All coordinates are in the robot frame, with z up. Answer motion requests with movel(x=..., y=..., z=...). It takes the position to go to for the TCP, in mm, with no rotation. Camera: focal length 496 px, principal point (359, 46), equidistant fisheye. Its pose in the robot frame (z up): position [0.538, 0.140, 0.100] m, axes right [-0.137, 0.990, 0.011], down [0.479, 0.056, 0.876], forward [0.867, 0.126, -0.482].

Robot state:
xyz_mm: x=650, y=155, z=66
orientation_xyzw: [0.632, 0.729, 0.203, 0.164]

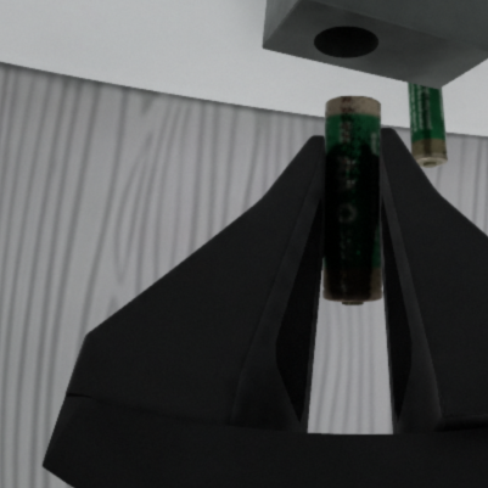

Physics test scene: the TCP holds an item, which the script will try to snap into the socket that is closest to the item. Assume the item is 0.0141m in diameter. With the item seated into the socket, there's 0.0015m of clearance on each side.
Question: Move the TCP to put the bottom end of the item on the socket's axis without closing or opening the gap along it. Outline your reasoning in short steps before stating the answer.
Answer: Now at x=650, y=155, z=66
Move by x=-2, y=-2, z=0
x: 650 - 2 = 648
y: 155 - 2 = 153
z: 66 + 0 = 66
Answer: movel(x=648, y=153, z=66)
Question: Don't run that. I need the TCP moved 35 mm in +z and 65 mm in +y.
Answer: movel(x=650, y=220, z=101)
